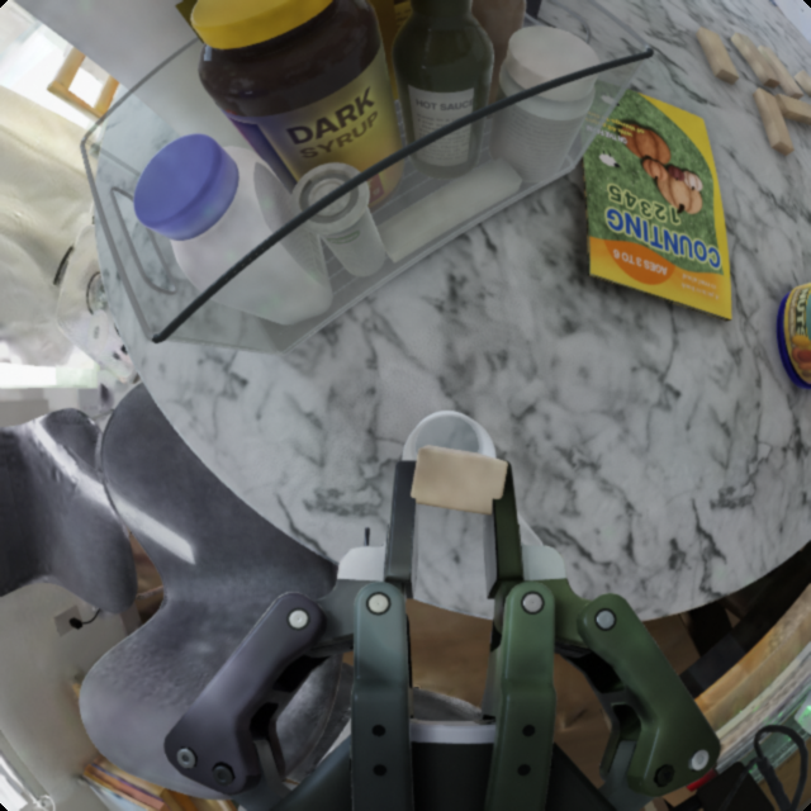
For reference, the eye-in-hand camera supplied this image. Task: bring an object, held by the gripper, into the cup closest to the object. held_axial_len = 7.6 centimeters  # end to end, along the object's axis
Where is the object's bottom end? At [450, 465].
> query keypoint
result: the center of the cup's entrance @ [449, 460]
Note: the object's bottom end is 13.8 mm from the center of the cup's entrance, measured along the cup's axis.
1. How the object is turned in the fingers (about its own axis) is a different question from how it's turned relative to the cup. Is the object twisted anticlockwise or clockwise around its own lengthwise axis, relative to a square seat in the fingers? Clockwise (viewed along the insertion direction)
clockwise
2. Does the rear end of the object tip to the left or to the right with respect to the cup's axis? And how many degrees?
0 degrees
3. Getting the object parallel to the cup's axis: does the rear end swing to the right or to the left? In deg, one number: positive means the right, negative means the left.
0
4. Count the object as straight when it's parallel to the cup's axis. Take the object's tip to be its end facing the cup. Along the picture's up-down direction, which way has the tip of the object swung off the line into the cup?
Downward
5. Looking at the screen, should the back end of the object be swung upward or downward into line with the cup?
downward
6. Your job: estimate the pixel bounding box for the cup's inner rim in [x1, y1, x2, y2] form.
[404, 416, 493, 503]
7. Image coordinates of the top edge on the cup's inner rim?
[449, 415]
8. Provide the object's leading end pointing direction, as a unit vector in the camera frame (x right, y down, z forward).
[0.08, 0.09, 0.99]
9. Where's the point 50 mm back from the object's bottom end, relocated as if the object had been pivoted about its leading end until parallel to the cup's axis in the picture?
[455, 493]
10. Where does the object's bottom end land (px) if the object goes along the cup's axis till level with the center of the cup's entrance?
[449, 460]
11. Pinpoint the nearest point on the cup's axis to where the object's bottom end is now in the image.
[450, 466]
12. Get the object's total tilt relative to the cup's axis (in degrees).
8 degrees
